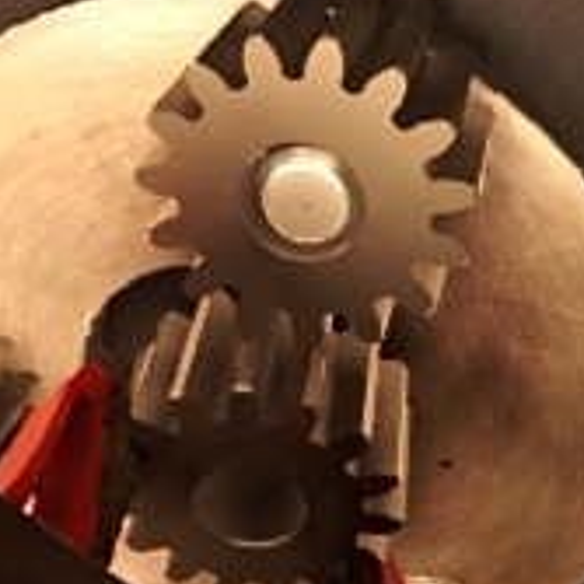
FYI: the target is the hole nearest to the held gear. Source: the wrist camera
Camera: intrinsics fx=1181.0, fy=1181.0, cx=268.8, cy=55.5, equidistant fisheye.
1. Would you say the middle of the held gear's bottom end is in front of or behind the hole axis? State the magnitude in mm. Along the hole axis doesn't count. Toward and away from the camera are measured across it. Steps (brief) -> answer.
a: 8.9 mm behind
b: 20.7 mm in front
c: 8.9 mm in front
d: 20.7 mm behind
Leading end at [272, 394], hole at [229, 400]
Gap along the axis ≈ 4.9 mm
Pushed straight in, it lands at [280, 376]
Its miss has a component of 42.9 px toward the viewer
Scale that way ≈ 4.84 px/mm
Offset = 42.9 / 4.84 = 8.9 mm
Answer: c
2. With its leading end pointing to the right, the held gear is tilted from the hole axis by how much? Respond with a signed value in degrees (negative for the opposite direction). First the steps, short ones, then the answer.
Leading end at [272, 394]
20 mm back along its center line: [254, 481]
If it were straight, that would be at [237, 475]
The difference has a component of 17.9 px to the right
At about 7.15 px/mm, that's 17.9 / 7.15 = 2.5 mm
Its tail end leans asin(2.5 / 20) = 7° that way, so its leading end points to the left
Answer: -7
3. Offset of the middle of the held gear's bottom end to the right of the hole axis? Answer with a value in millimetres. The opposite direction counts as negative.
5.7
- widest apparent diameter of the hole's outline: 313 px
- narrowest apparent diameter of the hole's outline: 236 px
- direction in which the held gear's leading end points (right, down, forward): [0.13, -0.38, 0.92]
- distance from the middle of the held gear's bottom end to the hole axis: 10.5 mm
